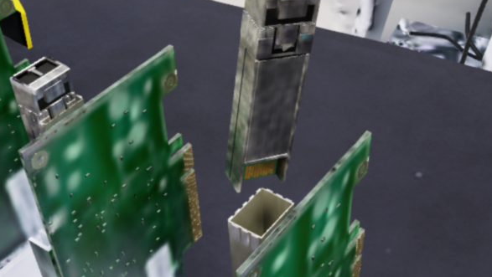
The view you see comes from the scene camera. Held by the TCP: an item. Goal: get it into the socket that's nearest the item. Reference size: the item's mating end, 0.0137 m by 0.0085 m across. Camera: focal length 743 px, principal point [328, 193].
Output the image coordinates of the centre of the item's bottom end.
[254, 179]
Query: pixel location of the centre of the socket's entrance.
[261, 212]
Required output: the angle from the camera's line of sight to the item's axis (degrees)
48.6
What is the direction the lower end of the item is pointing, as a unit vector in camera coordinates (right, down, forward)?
[-0.18, 0.73, 0.66]
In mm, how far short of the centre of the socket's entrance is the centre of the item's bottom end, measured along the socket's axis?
4.8 mm
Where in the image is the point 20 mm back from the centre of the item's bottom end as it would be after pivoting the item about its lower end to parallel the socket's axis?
[252, 119]
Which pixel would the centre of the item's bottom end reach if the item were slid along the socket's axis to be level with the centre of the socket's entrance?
[255, 192]
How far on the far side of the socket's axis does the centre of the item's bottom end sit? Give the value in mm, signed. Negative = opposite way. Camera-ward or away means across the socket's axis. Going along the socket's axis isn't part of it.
7.1
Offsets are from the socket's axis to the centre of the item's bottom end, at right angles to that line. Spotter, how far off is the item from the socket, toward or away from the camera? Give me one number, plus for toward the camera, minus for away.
-7.1 mm
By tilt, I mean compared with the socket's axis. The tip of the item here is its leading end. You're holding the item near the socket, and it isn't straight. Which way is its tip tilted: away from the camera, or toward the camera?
toward
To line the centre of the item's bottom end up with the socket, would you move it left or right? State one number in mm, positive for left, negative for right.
-1.5
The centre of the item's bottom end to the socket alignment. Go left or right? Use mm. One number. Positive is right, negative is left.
1.5
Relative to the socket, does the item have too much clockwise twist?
Yes.
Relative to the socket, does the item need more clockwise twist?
No.
